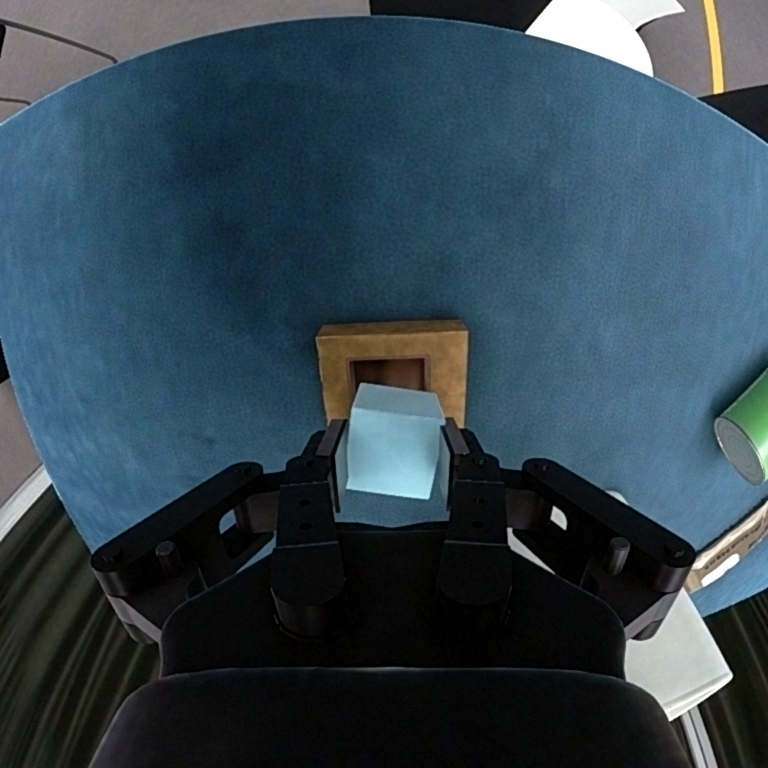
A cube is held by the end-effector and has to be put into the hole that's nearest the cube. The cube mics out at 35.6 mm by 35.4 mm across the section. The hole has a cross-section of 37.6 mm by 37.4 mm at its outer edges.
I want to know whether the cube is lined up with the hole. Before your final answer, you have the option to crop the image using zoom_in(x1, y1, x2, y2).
zoom_in(280, 320, 490, 530)
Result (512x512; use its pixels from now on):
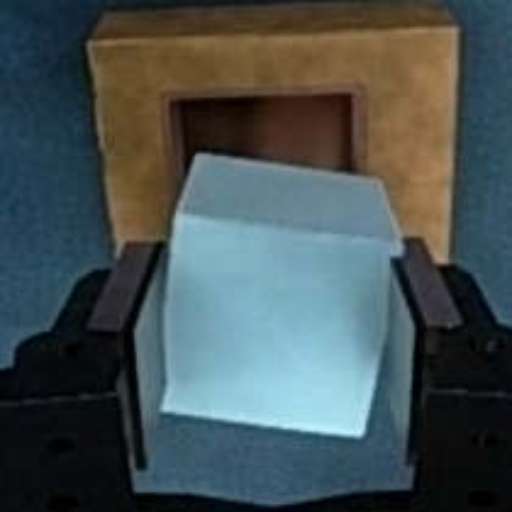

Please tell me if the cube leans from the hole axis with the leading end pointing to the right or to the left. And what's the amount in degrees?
1° right

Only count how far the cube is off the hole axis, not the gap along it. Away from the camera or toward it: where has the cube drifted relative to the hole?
Away from it

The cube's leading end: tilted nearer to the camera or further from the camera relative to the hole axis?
further

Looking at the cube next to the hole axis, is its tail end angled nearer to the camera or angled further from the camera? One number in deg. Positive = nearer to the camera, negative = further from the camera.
+11

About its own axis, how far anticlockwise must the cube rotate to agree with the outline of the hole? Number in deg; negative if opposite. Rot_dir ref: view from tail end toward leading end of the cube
+11

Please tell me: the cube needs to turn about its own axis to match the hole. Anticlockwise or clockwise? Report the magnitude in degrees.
11° anticlockwise

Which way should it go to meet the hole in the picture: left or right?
Left

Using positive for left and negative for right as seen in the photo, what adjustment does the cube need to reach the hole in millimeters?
+1.8 mm

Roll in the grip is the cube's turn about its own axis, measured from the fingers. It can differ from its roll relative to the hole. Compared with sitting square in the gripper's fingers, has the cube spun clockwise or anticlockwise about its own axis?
clockwise
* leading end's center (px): [275, 251]
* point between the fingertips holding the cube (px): [275, 307]
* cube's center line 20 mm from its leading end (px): [274, 291]
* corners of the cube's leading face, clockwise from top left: [196, 151], [381, 177], [349, 343], [175, 319]
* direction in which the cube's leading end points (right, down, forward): [0.03, -0.26, 0.97]
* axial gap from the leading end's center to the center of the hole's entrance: 14.6 mm
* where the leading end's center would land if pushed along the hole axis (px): [275, 214]
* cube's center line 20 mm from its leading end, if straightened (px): [276, 310]
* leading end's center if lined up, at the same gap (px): [266, 215]
